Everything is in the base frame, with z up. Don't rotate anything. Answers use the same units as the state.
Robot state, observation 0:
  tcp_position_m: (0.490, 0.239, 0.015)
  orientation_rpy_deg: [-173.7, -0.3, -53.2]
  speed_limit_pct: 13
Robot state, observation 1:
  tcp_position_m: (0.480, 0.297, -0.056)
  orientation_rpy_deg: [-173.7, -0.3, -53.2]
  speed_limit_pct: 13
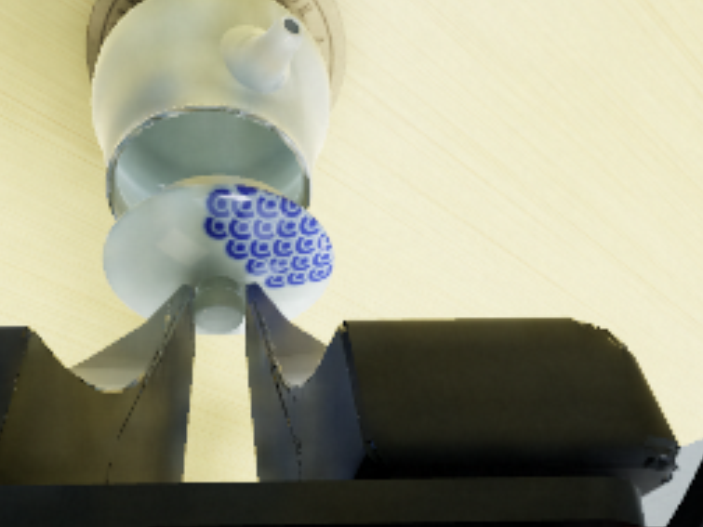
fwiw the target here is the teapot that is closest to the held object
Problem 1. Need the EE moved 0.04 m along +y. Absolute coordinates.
(0.480, 0.337, -0.056)
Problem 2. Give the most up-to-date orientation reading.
[-173.7, -0.3, -53.2]
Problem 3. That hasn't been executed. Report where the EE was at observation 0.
(0.490, 0.239, 0.015)
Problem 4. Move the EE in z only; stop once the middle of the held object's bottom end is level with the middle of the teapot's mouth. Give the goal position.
(0.480, 0.297, -0.071)
